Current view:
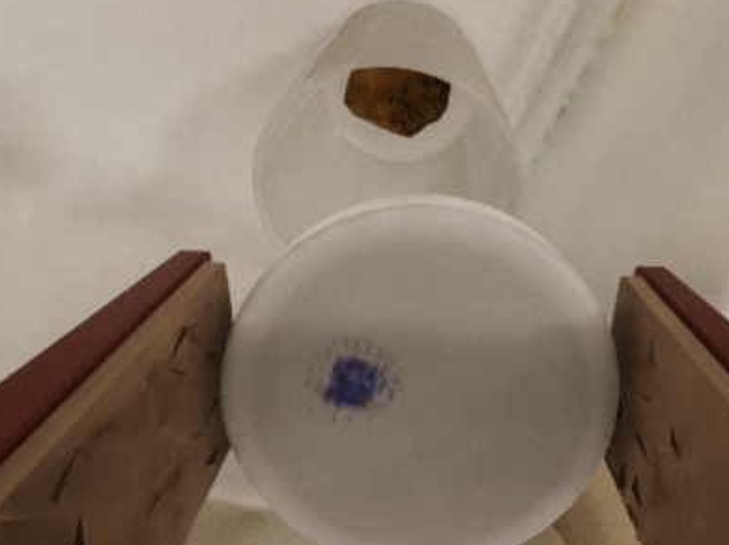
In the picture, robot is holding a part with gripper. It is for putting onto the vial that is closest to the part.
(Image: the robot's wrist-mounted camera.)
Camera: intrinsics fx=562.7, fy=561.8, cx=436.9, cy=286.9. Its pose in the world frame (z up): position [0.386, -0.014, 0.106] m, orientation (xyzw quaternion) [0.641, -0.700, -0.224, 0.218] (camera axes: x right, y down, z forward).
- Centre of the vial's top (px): (389, 199)
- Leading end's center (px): (421, 372)
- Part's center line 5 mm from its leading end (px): (421, 390)
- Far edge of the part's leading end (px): (411, 523)
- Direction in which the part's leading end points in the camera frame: [-0.03, -0.27, 0.96]
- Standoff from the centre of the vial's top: 24.7 mm
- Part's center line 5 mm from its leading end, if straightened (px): (421, 403)
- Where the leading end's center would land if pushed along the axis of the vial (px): (422, 260)
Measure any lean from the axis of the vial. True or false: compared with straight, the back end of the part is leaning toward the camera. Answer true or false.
true
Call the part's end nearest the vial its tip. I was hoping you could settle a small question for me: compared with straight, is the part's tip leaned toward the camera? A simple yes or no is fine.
No
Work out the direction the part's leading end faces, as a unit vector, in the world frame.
[-0.36, 0.04, -0.93]
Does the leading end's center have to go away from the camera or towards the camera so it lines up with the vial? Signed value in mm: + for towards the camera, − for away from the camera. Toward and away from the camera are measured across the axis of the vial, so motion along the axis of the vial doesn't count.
10.4
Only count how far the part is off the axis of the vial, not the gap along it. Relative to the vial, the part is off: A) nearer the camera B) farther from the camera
B
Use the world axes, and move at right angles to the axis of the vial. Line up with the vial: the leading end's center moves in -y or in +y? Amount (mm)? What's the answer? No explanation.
3.8 mm +y
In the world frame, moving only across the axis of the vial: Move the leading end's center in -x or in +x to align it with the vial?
+x
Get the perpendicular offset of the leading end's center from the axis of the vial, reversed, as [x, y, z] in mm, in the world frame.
[11.1, 3.8, 0.0]
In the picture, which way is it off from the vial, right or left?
right
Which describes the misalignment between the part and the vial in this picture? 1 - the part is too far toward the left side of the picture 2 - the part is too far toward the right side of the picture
2
